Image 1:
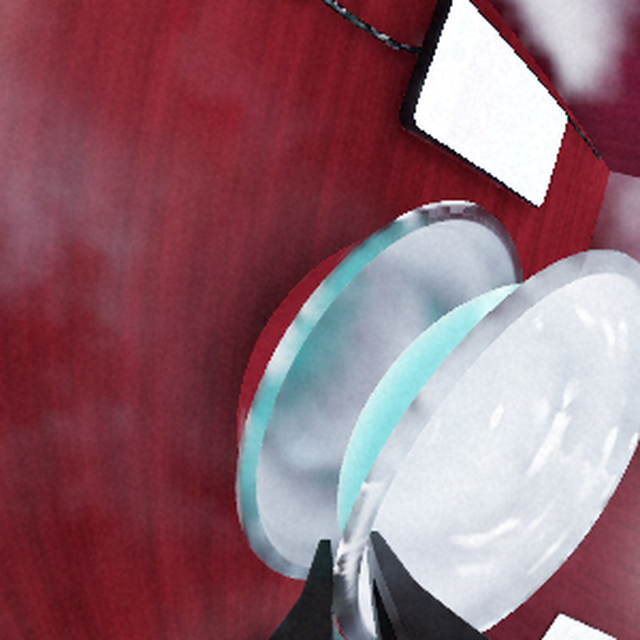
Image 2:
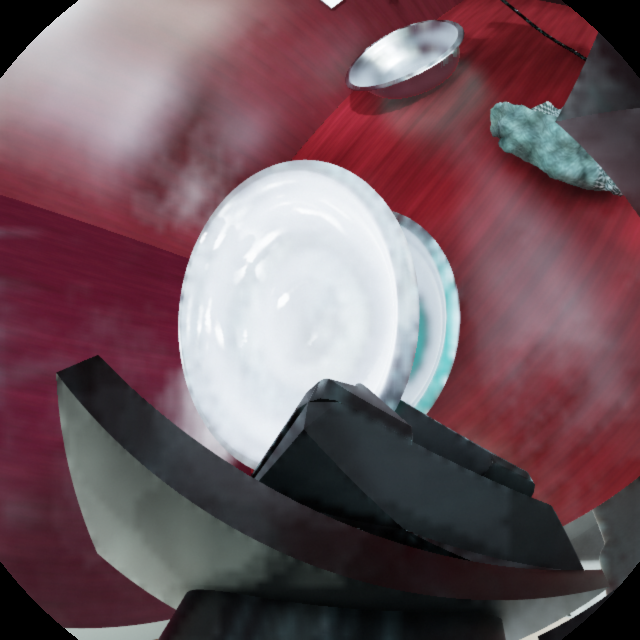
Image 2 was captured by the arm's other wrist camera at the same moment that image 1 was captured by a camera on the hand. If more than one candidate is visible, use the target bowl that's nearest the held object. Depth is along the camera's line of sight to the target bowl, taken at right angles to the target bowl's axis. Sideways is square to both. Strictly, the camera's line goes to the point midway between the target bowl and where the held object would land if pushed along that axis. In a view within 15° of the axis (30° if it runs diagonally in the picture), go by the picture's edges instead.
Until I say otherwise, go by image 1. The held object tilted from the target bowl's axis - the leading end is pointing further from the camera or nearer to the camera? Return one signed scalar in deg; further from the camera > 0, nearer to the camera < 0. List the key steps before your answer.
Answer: If it were straight, the held object would be seen about 67° from end-on
It's seen about 55° from end-on
Its back end leans 67 - 55 = 12° nearer to the camera, so its leading end points further from the camera
Answer: +12
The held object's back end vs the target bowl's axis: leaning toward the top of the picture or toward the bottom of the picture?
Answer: down
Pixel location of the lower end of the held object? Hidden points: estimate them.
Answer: (457, 428)
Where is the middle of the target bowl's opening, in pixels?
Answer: (417, 411)
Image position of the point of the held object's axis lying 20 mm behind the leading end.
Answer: (491, 451)
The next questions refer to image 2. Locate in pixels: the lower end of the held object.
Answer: (304, 319)
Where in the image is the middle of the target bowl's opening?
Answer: (327, 324)
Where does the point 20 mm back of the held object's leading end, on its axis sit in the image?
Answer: (283, 317)
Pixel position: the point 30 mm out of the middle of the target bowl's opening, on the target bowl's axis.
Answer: (296, 314)
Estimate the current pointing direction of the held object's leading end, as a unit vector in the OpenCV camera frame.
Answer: [0.58, 0.05, 0.82]
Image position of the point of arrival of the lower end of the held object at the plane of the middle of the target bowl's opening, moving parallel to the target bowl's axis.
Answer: (325, 325)
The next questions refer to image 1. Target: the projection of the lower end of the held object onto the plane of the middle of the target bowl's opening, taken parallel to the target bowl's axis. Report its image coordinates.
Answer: (419, 407)
